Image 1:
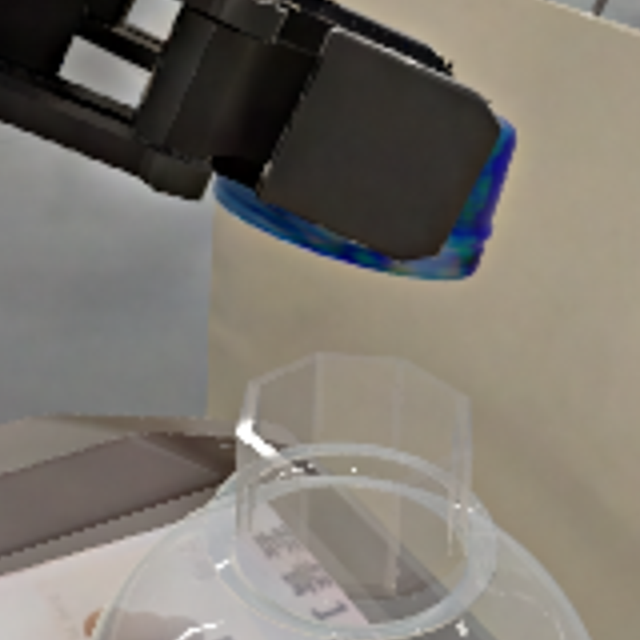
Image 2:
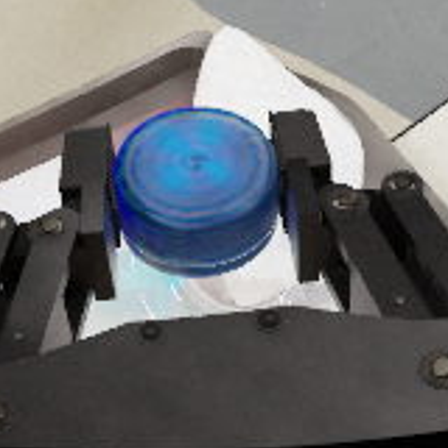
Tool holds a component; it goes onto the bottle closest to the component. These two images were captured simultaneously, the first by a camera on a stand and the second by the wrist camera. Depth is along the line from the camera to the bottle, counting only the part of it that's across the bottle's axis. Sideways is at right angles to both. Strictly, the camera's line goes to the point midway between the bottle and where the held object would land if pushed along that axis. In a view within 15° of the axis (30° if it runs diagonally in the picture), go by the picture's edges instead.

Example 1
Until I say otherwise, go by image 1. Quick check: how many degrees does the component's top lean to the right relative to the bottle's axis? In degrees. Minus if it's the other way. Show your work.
Lower end at (343, 229)
10 mm back along its center line: (368, 146)
If it were straight, that would be at (346, 149)
The difference has a component of 22.5 px to the right
At about 9.0 px/mm, that's 22.5 / 9.0 = 2.5 mm
Its top leans asin(2.5 / 10) = 14° that way, so its lower end points to the left
Final answer: 14

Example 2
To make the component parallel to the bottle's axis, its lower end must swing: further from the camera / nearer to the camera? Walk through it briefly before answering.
If it were straight, the component would be seen about 63° from end-on
It's seen about 78° from end-on
Its top leans 78 - 63 = 15° further from the camera, so its lower end points nearer to the camera
Final answer: Further

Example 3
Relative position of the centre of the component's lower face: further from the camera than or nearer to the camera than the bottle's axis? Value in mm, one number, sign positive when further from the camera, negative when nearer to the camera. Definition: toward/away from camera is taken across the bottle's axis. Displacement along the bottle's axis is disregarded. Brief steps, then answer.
Image 1: lower end at (343, 229), bottle at (356, 415)
Image 2: lower end at (198, 214), bottle at (261, 231)
Let g be the gap along the axis, d the offset away from image 1's camera, and s the offset to the right in image 1
s ≈ -2.3 mm
In image 1 it looks 20.8 mm out along the axis: 0.82 g + 0.57 d + 0.01 s = 20.8
In image 2 it looks -4.6 mm out along the axis: 0.44 g - 0.54 d + 0.71 s = -4.6
Solving: g = 13.8 mm, d = 16.7 mm
Final answer: 16.7

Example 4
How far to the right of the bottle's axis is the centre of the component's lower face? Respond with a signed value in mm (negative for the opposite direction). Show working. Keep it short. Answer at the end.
Lower end at (343, 229), bottle at (356, 415)
Gap along the axis ≈ 13.8 mm
Pushed straight on, it lands at (338, 333)
Its miss has a component of 20.7 px to the left
Scale that way ≈ 8.93 px/mm
Offset = 20.7 / 8.93 = 2.3 mm
Final answer: -2.3
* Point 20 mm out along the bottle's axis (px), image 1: (363, 249)
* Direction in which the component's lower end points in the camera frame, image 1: [-0.27, 0.94, 0.20]
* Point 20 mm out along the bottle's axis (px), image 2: (288, 195)
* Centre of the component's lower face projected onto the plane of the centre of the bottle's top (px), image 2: (184, 238)
